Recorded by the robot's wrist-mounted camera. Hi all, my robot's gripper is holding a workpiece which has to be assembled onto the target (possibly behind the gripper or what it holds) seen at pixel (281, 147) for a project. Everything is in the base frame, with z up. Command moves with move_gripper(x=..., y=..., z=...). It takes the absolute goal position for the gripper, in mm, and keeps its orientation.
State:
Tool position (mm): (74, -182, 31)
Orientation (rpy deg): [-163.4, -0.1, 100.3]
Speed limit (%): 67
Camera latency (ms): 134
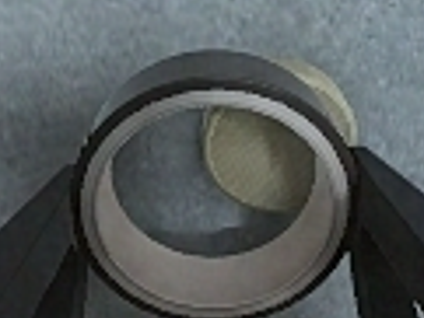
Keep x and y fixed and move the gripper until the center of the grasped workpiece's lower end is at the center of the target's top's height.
move_gripper(x=74, y=-182, z=21)
